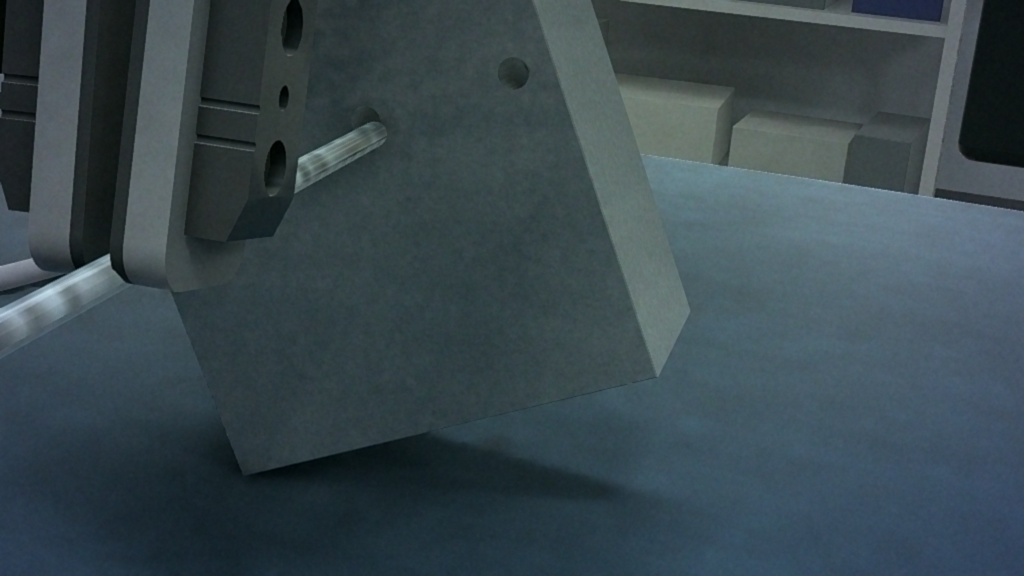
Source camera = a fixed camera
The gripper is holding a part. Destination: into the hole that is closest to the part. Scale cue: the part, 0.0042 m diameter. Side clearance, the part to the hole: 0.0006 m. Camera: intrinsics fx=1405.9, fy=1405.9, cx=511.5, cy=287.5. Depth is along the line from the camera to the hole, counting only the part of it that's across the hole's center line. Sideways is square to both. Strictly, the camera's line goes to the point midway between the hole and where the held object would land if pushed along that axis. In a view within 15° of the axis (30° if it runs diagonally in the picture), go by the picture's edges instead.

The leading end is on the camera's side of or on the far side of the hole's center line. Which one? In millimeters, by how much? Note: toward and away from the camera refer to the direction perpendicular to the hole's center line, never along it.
camera's side, 2.2 mm
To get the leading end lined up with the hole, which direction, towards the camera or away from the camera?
away
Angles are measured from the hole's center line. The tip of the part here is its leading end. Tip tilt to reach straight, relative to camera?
2.0° toward the camera.
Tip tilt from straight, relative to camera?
2.0° away from the camera.
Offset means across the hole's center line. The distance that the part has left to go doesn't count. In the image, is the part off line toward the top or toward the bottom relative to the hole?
Toward the bottom
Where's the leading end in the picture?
(377, 132)
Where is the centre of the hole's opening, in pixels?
(365, 121)
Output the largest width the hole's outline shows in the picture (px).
32 px
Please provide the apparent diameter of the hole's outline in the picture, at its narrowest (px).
29 px
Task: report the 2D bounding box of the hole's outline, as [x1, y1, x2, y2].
[351, 106, 380, 136]
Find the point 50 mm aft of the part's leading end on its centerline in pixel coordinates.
(264, 192)
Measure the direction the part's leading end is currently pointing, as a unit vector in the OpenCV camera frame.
[0.23, -0.27, 0.93]
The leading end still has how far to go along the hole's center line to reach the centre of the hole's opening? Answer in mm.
2.8 mm
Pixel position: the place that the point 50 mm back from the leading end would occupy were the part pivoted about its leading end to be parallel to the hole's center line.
(253, 195)
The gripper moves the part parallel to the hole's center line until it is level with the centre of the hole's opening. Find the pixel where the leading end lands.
(382, 129)
